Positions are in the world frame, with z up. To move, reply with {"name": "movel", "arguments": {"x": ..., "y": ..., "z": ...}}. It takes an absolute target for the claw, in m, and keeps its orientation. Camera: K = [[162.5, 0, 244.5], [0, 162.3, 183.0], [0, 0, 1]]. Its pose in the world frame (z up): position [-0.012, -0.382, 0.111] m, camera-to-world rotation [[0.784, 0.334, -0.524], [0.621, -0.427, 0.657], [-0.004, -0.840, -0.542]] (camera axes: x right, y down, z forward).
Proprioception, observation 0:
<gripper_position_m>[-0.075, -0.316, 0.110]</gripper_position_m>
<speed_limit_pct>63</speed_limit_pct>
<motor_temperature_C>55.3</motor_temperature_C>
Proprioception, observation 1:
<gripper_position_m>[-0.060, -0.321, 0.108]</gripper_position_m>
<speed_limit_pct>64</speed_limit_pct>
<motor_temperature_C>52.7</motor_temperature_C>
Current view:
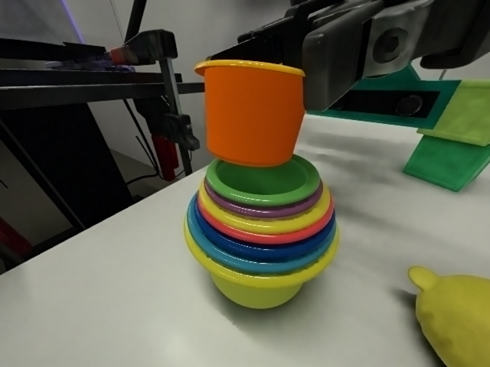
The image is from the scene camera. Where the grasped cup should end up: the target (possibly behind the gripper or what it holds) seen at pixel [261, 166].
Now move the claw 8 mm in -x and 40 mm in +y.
{"name": "movel", "arguments": {"x": -0.068, "y": -0.281, "z": 0.108}}

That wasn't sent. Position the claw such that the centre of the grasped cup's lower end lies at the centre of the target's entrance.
{"name": "movel", "arguments": {"x": -0.052, "y": -0.321, "z": 0.103}}

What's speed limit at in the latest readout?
64%

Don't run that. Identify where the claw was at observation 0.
[-0.075, -0.316, 0.110]
